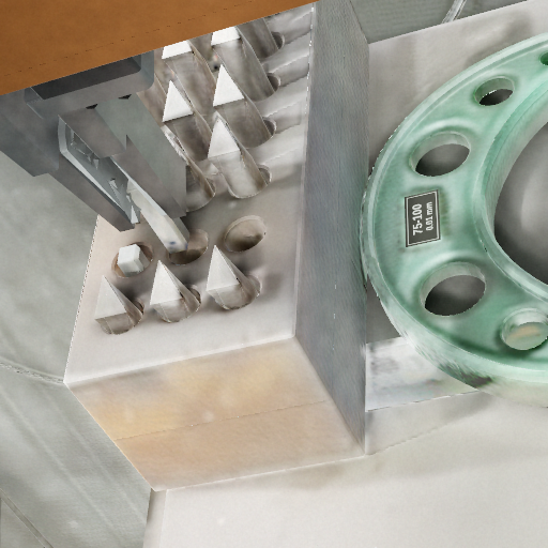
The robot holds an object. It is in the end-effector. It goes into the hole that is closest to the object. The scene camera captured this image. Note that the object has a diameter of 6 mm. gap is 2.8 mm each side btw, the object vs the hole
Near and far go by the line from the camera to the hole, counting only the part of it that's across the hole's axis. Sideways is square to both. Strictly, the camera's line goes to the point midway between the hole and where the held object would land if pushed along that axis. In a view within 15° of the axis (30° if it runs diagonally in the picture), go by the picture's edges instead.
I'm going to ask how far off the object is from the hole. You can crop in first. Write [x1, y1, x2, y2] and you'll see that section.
[120, 170, 230, 280]
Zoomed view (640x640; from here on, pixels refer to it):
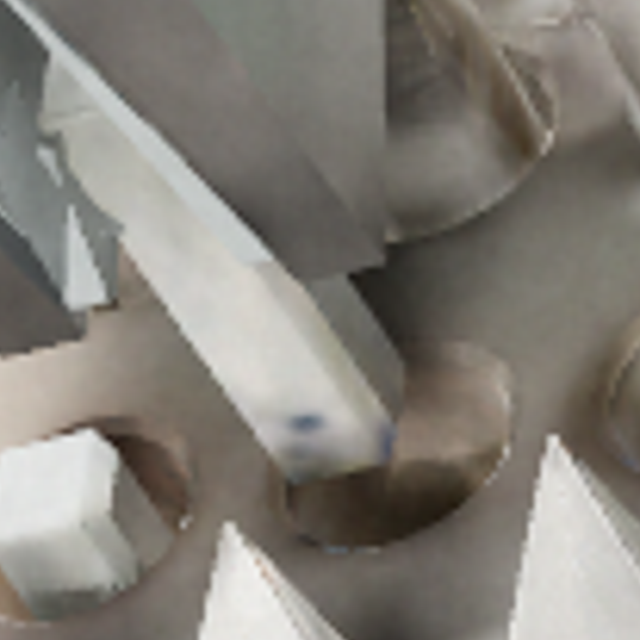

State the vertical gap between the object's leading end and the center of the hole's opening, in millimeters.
0.3 mm

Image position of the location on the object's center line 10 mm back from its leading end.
[264, 292]

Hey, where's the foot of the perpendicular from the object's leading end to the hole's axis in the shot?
[389, 441]

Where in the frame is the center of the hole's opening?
[392, 445]

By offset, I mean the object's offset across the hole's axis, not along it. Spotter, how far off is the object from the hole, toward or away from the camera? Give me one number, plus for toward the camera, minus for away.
-2.5 mm

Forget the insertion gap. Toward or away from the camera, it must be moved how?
Toward the camera

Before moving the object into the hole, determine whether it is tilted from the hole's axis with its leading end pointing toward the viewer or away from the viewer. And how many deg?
away, 2°

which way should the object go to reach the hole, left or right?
right

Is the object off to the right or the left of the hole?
It's off to the left.

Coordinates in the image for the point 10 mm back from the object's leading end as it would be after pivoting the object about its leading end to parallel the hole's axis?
[266, 284]

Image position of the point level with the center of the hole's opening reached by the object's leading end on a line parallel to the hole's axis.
[357, 428]

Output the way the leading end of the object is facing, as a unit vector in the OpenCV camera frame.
[0.37, 0.60, 0.71]

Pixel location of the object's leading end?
[354, 424]

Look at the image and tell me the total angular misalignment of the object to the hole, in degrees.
3°

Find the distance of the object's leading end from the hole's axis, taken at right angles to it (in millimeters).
2.6 mm
